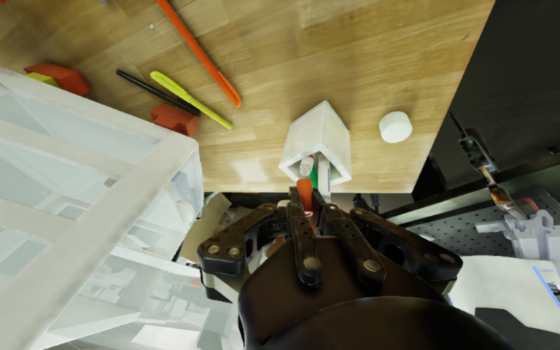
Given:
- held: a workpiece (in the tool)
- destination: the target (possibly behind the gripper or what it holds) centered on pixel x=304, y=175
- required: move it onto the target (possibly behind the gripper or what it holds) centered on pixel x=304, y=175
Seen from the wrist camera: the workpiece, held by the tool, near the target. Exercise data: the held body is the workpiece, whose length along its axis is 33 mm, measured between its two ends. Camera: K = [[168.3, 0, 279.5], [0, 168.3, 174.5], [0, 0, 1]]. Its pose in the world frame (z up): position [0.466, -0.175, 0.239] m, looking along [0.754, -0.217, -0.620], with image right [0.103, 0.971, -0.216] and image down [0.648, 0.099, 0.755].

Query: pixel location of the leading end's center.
(304, 182)

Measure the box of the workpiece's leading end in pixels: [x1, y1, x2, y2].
[296, 178, 312, 185]

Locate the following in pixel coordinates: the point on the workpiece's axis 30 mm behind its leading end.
(305, 211)

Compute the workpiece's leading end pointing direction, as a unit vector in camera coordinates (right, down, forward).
[0.02, -0.85, 0.52]

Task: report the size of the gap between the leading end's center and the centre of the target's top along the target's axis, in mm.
16.8 mm

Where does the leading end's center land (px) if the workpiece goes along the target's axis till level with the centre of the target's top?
(306, 169)

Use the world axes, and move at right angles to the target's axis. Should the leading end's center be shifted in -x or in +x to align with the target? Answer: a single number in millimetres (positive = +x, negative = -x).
9.2

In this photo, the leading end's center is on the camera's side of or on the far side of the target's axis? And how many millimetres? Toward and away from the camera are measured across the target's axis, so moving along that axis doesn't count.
Camera's side, 9.3 mm

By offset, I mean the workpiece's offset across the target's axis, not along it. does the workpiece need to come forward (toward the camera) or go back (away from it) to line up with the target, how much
back, 9.3 mm

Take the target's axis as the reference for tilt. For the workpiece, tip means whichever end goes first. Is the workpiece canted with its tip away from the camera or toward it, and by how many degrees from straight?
Tip toward the camera, 8°

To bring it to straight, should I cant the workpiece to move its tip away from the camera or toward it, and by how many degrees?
Tip away from the camera, 8°

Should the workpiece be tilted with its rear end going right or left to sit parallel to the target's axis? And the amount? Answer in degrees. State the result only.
Left, 11°

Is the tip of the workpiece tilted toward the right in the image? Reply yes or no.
no

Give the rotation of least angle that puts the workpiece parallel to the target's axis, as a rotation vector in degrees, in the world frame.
[10, -9, 0]

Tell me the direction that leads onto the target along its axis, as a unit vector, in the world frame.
[0.00, 0.00, -1.00]

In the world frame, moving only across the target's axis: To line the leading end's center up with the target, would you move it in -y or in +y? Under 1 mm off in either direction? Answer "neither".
-y
